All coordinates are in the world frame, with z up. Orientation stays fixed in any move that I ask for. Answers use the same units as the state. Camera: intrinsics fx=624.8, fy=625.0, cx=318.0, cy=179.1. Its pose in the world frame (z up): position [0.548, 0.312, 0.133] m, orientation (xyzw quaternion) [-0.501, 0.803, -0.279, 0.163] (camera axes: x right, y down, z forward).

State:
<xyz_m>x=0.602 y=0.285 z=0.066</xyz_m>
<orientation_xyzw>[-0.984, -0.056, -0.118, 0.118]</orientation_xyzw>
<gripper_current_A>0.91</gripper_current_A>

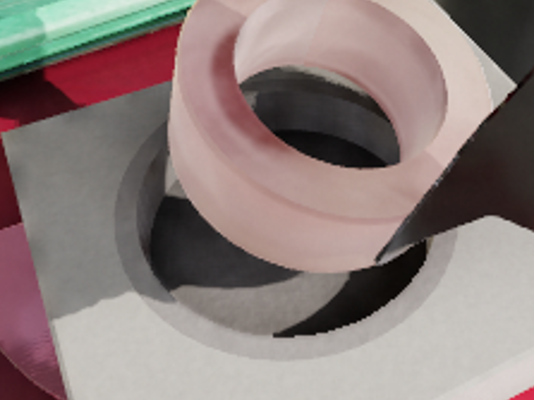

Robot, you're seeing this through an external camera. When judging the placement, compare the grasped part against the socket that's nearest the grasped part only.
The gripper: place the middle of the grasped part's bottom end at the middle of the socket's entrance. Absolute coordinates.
x=0.599 y=0.291 z=0.059
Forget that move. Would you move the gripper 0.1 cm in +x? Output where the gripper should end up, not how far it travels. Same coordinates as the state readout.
x=0.603 y=0.285 z=0.066
